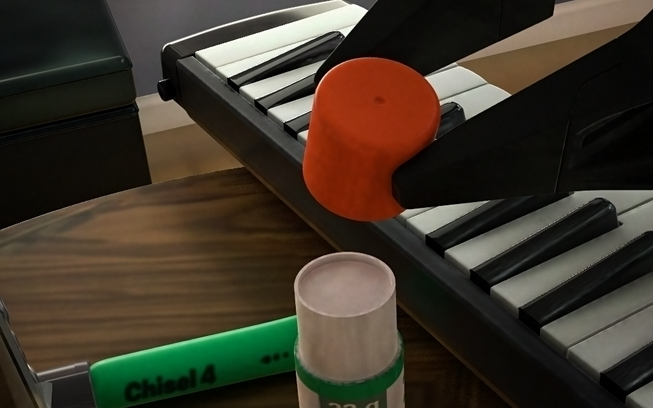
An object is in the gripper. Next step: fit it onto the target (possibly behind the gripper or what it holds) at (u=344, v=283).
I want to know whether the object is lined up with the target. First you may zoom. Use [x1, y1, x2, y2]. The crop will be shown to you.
[220, 58, 570, 408]
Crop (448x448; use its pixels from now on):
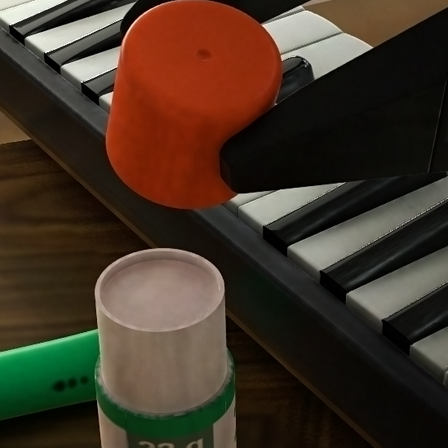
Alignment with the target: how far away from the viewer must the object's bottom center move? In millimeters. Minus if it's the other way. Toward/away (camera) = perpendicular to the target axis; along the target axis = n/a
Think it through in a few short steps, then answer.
Bottom at (182, 147), target at (159, 288)
Gap along the axis ≈ 26.7 mm
Pushed straight on, it lands at (187, 270)
Its miss has a component of 16.2 px away from the viewer
Scale that way ≈ 3.6 px/mm
Offset = 16.2 / 3.6 = 4.5 mm
=> -4.5
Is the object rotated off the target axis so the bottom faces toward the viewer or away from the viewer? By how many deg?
Away, 18°
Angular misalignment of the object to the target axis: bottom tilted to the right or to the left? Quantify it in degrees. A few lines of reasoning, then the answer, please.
Bottom at (182, 147)
20 mm back along its center line: (200, 68)
If it were straight, that would be at (177, 42)
The difference has a component of 20.4 px to the right
At about 6.36 px/mm, that's 20.4 / 6.36 = 3.2 mm
Its back end leans asin(3.2 / 20) = 9° that way, so its bottom points to the left
=> Left, 9°
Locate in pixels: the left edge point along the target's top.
(94, 291)
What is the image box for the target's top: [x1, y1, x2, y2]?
[94, 248, 224, 331]
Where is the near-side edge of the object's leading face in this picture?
(182, 209)
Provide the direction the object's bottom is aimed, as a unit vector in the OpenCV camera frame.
[-0.11, 0.59, 0.80]
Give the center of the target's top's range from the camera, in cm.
24.4 cm
